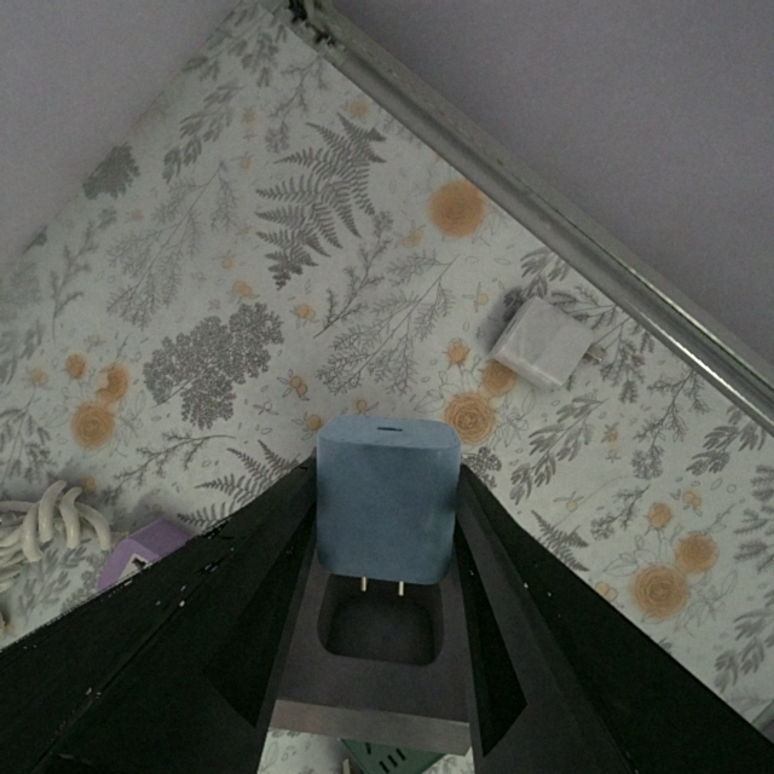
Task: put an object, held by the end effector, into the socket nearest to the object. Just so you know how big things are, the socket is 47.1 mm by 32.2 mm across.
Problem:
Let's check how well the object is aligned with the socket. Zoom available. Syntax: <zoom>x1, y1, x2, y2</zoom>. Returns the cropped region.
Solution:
<zoom>140, 320, 550, 730</zoom>
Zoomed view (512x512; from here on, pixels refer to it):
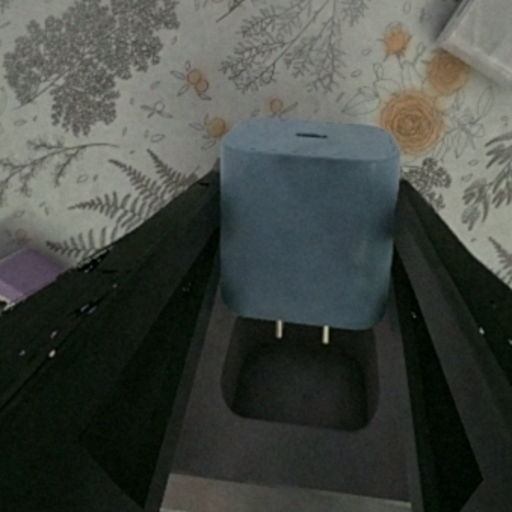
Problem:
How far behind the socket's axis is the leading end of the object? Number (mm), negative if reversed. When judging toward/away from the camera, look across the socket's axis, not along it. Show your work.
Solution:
Leading end at (302, 332), socket at (301, 355)
Gap along the axis ≈ 19.0 mm
Pushed straight in, it lands at (301, 365)
Its miss has a component of 10.6 px toward the viewer
Scale that way ≈ 3.85 px/mm
Offset = 10.6 / 3.85 = 2.8 mm
=> -2.8
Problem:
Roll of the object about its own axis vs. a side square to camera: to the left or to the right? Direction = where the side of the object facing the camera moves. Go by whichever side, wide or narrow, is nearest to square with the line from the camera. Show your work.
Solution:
Across its leading end, its midline runs from (277, 329) to (328, 335)
Square to the camera, that would run from (277, 330) to (328, 333)
So it's rolled about 4° to the left
=> Left
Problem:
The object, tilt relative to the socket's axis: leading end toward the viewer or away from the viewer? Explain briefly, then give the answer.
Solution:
If it were straight, the object would be seen about 26° from end-on
It's seen about 44° from end-on
Its tail end leans 44 - 26 = 18° away from the viewer, so its leading end points toward the viewer
=> Toward
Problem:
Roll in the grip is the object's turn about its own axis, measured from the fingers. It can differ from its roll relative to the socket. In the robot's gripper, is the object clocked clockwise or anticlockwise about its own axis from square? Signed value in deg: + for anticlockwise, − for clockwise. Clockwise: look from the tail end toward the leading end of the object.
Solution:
-1
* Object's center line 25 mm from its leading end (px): (306, 251)
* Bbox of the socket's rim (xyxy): [220, 298, 379, 431]
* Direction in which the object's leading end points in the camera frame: [-0.04, 0.98, 0.17]
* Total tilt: 18°
